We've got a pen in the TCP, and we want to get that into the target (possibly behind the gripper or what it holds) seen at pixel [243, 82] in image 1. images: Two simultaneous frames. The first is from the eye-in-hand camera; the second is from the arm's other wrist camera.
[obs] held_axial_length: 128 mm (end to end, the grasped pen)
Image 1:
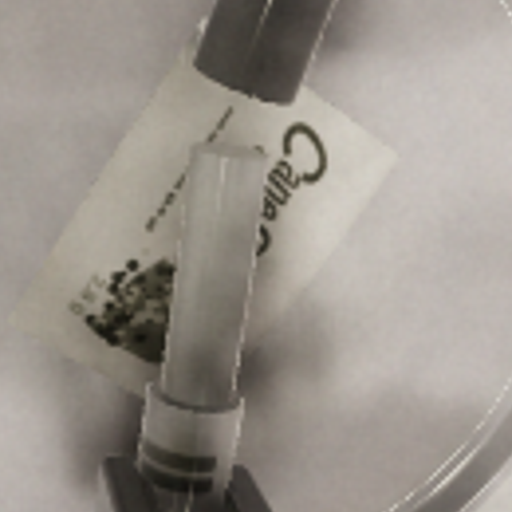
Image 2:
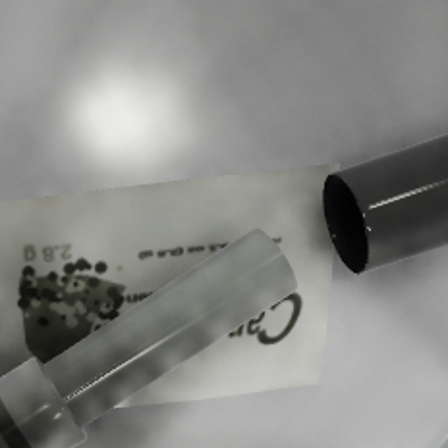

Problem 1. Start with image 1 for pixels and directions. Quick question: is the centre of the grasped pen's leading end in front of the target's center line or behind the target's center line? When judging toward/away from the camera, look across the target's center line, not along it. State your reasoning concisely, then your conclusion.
Image 1: leading end at (230,150), target at (243,82)
Image 2: leading end at (273,260), target at (344,224)
Let g be the gap along the axis, d the offset away from image 1's camera, and s the offset to the right in image 1
s ≈ 1.7 mm
In image 1 it looks 9.4 mm out along the axis: 0.98 g - 0.2 d = 9.4
In image 2 it looks 10.1 mm out along the axis: 0.95 g + 0.32 d + 0.02 s = 10.1
Solving: g = 10.0 mm, d = 1.9 mm
=> Behind
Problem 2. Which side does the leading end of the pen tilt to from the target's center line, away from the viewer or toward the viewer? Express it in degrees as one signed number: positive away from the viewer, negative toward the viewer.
5
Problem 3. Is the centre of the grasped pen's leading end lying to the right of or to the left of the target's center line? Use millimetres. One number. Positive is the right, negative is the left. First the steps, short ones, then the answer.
Leading end at (230,150), target at (243,82)
Gap along the axis ≈ 10.0 mm
Pushed straight in, it lands at (256,84)
Its miss has a component of 13.4 px to the right
Scale that way ≈ 7.64 px/mm
Offset = 13.4 / 7.64 = 1.8 mm
=> 1.8
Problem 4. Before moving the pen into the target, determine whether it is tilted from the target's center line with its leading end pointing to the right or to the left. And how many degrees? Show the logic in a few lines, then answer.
Leading end at (230,150)
50 mm back along its center line: (182,475)
If it were straight, that would be at (110,439)
The difference has a component of 79.0 px to the right
At about 6.46 px/mm, that's 79.0 / 6.46 = 12.2 mm
Its back end leans asin(12.2 / 50) = 14° that way, so its leading end points to the left
=> 14° left
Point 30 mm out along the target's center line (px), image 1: (166,275)
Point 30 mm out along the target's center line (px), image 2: (136,294)
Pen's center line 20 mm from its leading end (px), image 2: (154,336)
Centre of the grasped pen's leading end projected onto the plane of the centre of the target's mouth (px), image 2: (343,237)
